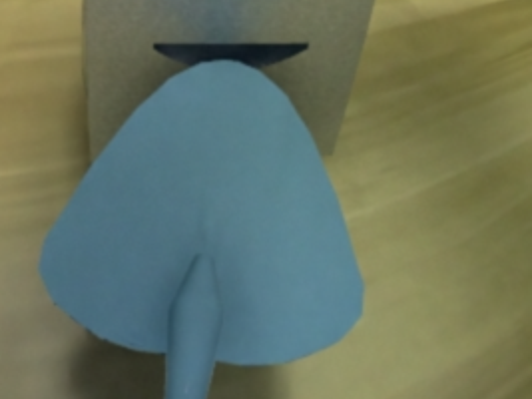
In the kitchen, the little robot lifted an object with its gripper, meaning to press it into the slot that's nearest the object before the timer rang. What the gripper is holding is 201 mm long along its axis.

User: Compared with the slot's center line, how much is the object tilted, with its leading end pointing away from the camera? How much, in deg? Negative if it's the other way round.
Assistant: -8
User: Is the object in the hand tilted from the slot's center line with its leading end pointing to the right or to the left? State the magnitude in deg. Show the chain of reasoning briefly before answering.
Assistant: Leading end at [231, 62]
50 mm back along its center line: [212, 207]
If it were straight, that would be at [263, 186]
The difference has a component of 56.1 px to the left
At about 4.12 px/mm, that's 56.1 / 4.12 = 13.6 mm
Its rear end leans asin(13.6 / 50) = 16° that way, so its leading end points to the right
Final answer: Right, 16°
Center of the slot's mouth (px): [231, 58]
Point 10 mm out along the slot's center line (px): [236, 78]
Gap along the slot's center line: 2.0 mm
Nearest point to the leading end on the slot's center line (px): [232, 62]
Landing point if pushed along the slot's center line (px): [230, 58]
